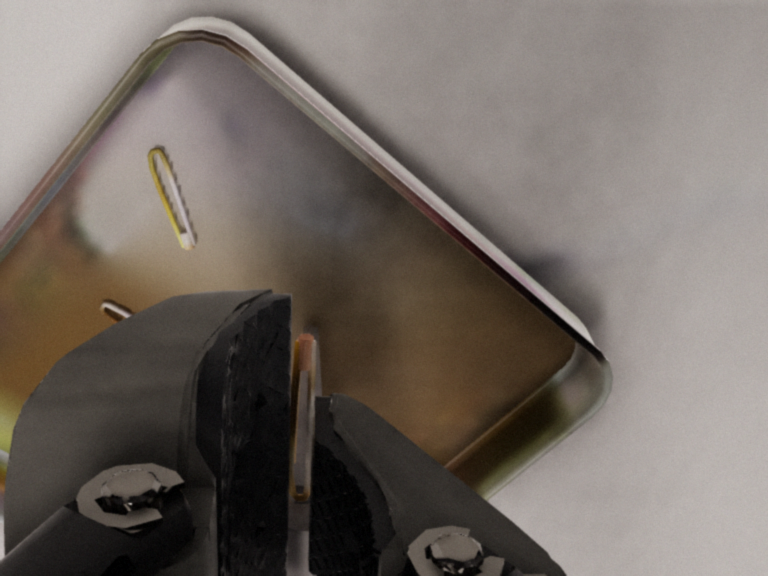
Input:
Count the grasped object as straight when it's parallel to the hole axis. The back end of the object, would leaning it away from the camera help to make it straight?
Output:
No

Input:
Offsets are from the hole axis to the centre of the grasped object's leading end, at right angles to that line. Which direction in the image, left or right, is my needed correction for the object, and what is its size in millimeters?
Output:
Right, 2 mm

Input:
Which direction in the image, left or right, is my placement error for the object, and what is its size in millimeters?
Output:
Left, 2 mm

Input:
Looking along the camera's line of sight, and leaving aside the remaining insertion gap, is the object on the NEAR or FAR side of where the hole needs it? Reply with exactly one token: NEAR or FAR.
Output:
NEAR

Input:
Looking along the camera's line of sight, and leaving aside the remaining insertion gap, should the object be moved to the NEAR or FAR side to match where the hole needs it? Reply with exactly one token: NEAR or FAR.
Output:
FAR

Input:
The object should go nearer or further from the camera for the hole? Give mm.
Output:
Further, 2 mm.
